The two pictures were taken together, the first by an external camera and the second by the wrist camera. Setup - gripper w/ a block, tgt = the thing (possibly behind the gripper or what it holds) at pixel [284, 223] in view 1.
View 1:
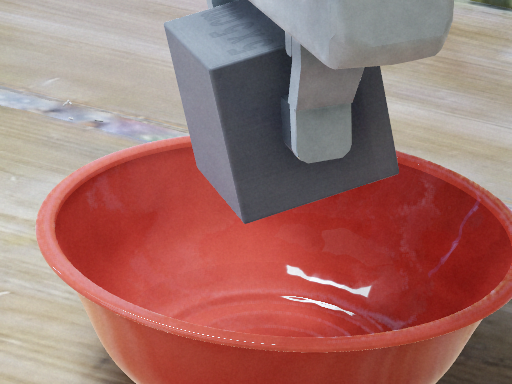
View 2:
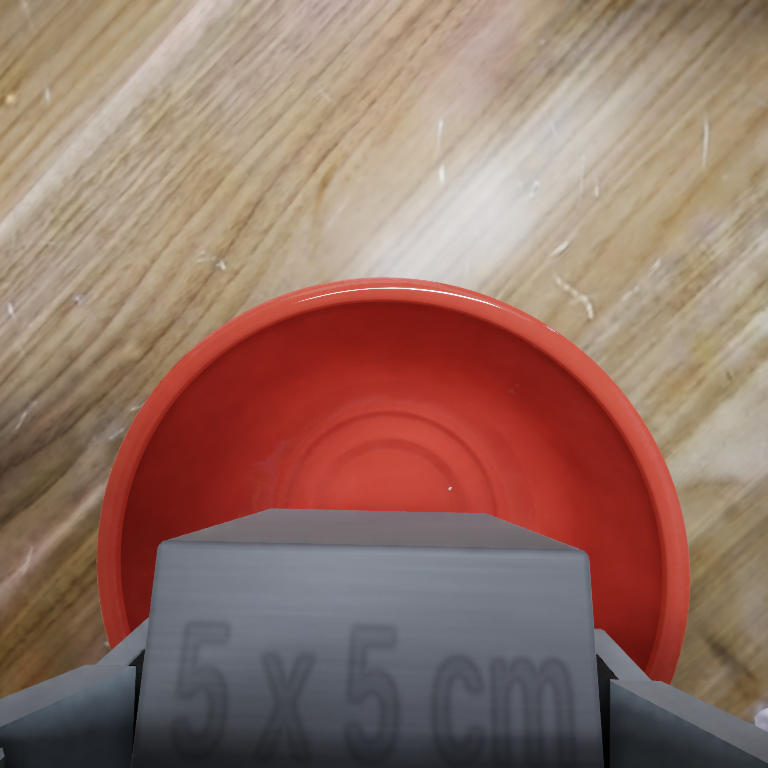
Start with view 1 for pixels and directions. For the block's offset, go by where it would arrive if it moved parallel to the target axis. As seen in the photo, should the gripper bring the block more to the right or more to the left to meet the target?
It should bring it more to the left.

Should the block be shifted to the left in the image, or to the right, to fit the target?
It should be shifted to the left.

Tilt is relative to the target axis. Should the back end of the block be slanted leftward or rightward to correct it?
It should be slanted rightward.

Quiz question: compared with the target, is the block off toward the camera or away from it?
Away from it

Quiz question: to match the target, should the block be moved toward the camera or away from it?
Toward it

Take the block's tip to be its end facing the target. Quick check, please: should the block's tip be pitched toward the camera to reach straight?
Yes

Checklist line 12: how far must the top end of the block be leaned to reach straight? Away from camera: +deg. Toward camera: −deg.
1.5°
